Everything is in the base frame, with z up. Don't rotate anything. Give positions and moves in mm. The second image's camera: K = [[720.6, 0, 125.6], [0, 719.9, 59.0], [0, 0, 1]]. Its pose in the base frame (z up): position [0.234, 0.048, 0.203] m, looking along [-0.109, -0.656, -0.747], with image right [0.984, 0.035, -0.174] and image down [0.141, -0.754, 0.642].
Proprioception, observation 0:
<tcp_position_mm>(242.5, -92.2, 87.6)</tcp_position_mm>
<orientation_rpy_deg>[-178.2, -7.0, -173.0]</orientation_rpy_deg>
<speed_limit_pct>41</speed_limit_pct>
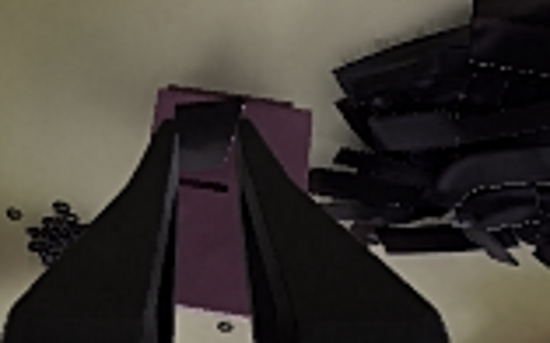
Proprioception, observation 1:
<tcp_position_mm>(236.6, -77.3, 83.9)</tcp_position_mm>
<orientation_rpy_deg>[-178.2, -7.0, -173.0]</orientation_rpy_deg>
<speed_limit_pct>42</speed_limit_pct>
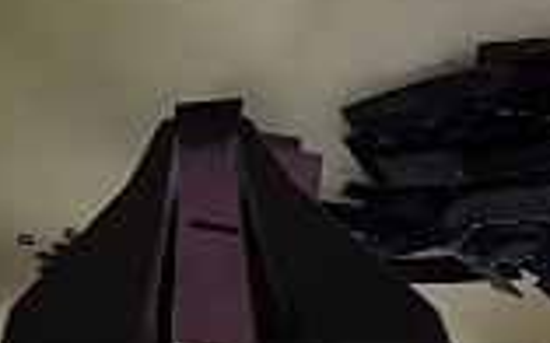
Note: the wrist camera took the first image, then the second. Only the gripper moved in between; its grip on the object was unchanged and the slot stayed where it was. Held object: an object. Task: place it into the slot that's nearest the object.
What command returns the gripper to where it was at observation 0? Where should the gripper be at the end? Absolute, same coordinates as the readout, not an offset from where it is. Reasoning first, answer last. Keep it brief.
Now at (236.6, -77.3, 83.9)
Move by (5.9, -14.9, 3.7)
x: 236.6 + 5.9 = 242.5
y: -77.3 - 14.9 = -92.2
z: 83.9 + 3.7 = 87.6
Answer: (242.5, -92.2, 87.6)
